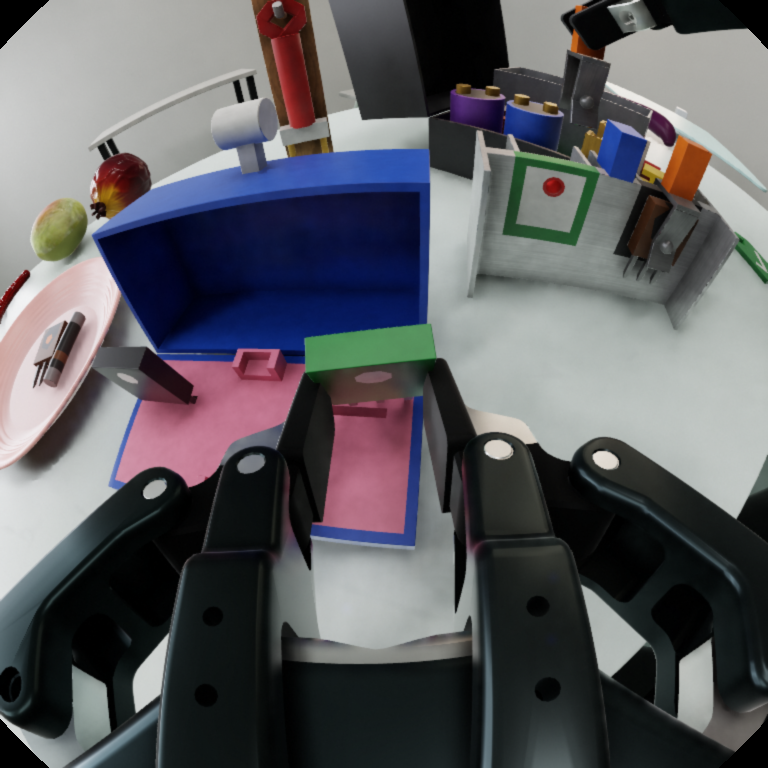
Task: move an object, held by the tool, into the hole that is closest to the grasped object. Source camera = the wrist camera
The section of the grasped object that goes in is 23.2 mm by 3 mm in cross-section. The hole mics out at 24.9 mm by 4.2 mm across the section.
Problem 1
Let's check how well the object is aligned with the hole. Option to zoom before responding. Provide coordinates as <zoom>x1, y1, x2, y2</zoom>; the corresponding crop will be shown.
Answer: <zoom>260, 200, 490, 430</zoom>
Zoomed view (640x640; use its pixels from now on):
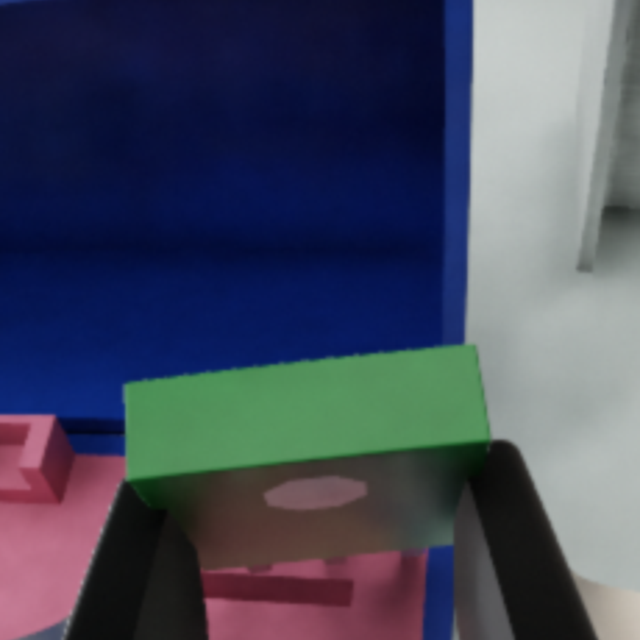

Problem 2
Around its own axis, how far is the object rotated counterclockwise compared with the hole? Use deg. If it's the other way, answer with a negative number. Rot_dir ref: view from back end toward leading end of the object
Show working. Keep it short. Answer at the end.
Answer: Across its leading end, its midline runs from [257, 568] to [416, 551]
Matched to the hole, that would run from [257, 554] to [417, 565]
So it's rolled about 10° counterclockwise
Answer: 10

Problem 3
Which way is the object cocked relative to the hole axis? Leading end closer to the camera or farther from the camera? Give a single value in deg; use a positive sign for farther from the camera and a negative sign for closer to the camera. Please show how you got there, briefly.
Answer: If it were straight, the object would be seen about 28° from end-on
It's seen about 14° from end-on
Its back end leans 28 - 14 = 14° closer to the camera, so its leading end points farther from the camera
Answer: 14

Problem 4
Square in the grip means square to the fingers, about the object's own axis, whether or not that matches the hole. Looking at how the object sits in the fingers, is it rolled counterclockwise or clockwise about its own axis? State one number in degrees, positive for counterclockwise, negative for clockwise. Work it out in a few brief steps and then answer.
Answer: Across its leading end, its midline runs from [257, 568] to [416, 551]
Square in the fingers, that would run from [256, 565] to [417, 554]
So it's rolled about 2° counterclockwise
Answer: 2
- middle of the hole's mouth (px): [261, 588]
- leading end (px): [336, 560]
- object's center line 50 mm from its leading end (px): [306, 427]
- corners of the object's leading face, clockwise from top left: [256, 562], [416, 545], [417, 558], [257, 575]
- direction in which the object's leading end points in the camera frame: [0.04, 0.28, 0.96]
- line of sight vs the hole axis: 28°
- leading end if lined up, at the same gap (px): [260, 584]
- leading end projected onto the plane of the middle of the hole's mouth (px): [337, 564]
